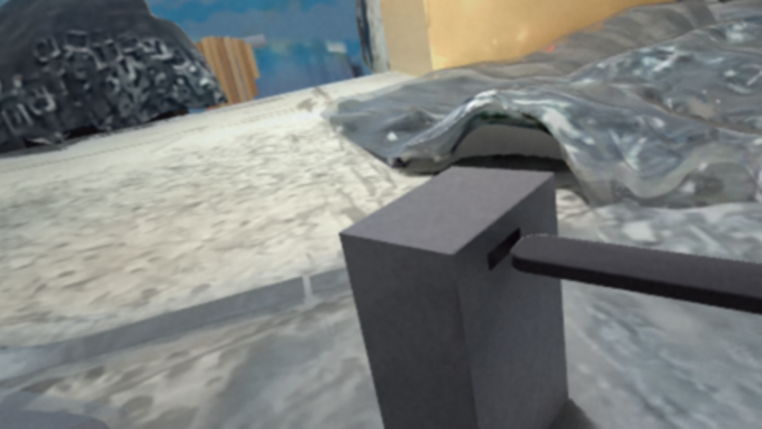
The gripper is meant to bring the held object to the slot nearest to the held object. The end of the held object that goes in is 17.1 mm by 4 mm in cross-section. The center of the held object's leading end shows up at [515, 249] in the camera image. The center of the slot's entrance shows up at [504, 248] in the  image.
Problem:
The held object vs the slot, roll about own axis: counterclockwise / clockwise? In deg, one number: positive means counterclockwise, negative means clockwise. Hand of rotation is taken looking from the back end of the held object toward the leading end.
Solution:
-4
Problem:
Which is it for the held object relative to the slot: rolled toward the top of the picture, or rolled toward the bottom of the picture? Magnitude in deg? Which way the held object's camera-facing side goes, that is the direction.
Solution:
4° up
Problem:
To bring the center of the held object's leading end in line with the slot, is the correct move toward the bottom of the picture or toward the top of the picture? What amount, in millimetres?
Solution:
0 mm
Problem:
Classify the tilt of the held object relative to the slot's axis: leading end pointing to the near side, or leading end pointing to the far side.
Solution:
near side
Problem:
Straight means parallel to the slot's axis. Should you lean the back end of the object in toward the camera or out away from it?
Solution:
toward
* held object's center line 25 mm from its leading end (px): [616, 265]
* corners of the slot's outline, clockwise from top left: [486, 254], [519, 226], [521, 242], [489, 272]
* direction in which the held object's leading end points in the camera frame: [-0.81, -0.11, 0.57]
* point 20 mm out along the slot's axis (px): [578, 260]
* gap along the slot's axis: 3 mm
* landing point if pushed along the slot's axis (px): [504, 247]
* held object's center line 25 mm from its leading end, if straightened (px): [613, 266]
